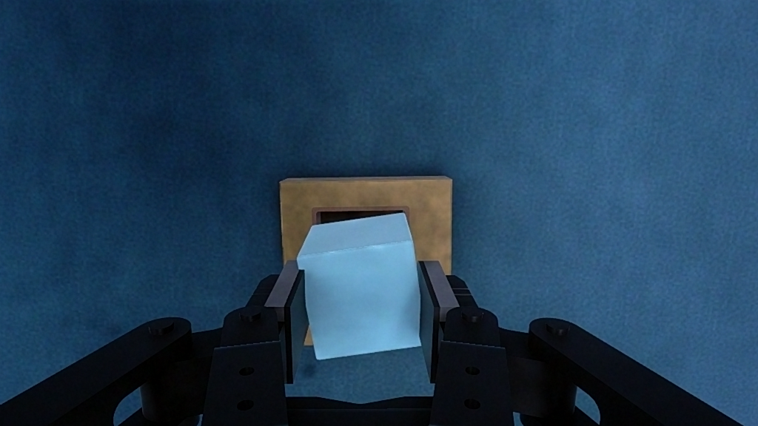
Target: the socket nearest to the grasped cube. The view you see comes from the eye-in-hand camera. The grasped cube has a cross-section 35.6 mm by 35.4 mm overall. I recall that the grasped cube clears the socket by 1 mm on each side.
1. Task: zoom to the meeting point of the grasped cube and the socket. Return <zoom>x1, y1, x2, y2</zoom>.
<zoom>260, 140, 460, 340</zoom>
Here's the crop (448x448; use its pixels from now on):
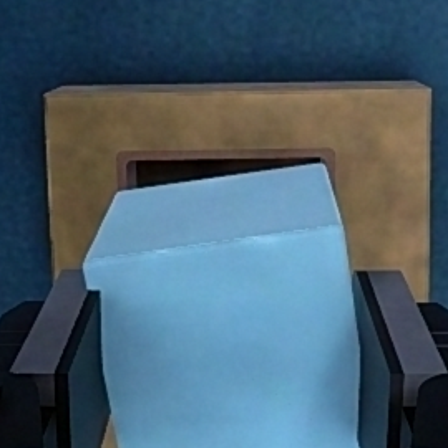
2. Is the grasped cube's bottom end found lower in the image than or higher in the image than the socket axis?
Higher
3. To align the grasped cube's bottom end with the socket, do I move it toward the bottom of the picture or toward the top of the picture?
Down
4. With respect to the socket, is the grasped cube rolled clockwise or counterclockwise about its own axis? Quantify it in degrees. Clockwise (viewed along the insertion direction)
Counterclockwise, 7°
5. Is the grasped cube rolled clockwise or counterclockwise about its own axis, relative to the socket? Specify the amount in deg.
Counterclockwise, 7°
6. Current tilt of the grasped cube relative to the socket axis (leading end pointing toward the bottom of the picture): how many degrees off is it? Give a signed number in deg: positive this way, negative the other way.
-5
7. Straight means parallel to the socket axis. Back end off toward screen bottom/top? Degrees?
Toward screen bottom, 5°
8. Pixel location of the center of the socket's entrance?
[228, 255]
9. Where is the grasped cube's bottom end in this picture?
[235, 273]
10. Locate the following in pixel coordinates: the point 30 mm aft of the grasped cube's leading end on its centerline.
[232, 345]
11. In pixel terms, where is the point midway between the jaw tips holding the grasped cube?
[231, 347]
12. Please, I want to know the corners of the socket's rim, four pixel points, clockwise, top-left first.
[125, 160], [325, 157], [326, 347], [132, 350]
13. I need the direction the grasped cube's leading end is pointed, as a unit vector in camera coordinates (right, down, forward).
[-0.02, -0.24, 0.97]
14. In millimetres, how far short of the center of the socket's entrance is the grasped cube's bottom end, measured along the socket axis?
Can't tell exactly from nearly end-on: probably 4 to 25 mm. A look from the side would settle it.
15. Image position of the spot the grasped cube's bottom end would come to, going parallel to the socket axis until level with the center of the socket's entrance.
[237, 247]
